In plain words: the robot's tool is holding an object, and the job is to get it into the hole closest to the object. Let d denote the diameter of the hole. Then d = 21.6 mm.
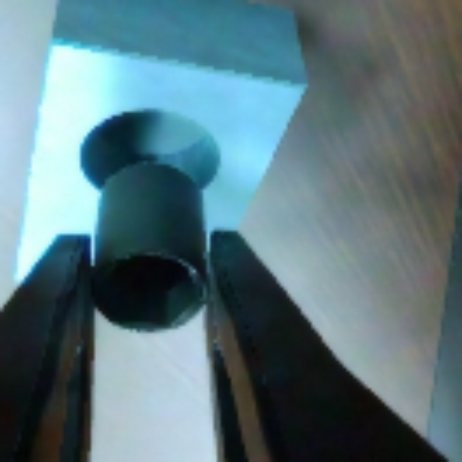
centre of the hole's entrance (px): (149, 161)
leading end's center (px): (151, 203)
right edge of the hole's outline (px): (220, 162)
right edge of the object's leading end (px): (203, 204)
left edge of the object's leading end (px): (99, 202)
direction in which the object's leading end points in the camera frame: [0.00, -0.54, 0.84]
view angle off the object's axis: 38°
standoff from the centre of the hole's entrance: 4.2 mm
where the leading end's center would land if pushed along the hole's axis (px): (152, 182)
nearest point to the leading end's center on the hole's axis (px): (149, 181)
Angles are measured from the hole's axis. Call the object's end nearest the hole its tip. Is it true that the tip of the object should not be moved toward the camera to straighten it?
No
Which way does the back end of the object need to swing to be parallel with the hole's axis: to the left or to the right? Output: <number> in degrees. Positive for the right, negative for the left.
0
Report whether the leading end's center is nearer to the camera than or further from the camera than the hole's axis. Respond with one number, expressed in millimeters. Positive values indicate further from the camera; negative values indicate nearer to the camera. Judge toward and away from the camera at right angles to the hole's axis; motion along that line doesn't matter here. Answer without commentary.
5.0
